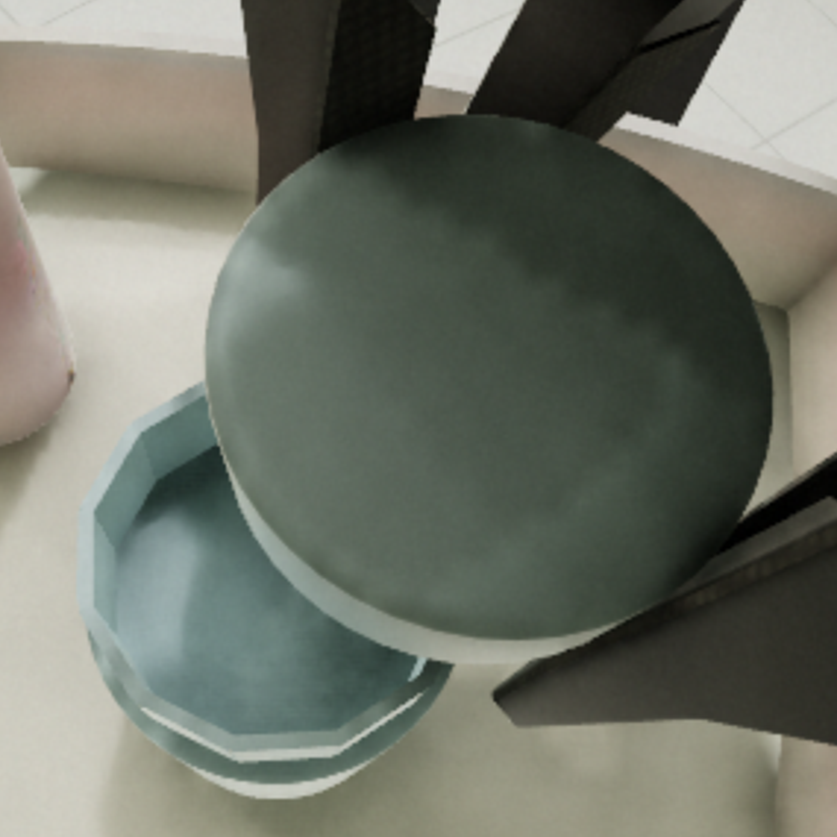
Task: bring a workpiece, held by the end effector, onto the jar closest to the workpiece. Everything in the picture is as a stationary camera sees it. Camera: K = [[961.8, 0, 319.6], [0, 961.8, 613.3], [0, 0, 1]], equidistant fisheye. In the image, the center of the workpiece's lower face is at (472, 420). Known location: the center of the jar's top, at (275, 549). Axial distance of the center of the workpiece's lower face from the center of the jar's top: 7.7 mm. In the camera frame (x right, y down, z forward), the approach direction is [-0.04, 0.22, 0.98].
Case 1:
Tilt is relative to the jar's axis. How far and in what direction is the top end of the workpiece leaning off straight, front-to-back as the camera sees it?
3.5° toward the camera

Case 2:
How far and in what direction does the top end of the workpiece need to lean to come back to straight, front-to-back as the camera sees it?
3.5° away from the camera

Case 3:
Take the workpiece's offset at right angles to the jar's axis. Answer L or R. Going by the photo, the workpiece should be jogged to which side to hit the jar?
L

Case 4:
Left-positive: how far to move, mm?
13.6 mm

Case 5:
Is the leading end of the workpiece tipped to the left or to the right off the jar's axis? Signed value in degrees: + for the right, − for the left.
2.2

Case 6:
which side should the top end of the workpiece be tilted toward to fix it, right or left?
right

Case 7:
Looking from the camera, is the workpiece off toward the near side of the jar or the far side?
Far side
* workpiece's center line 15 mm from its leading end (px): (501, 343)
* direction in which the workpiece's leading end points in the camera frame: [0.01, 0.17, 0.99]
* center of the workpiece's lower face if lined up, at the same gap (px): (274, 522)
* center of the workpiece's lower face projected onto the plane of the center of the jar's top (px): (456, 453)
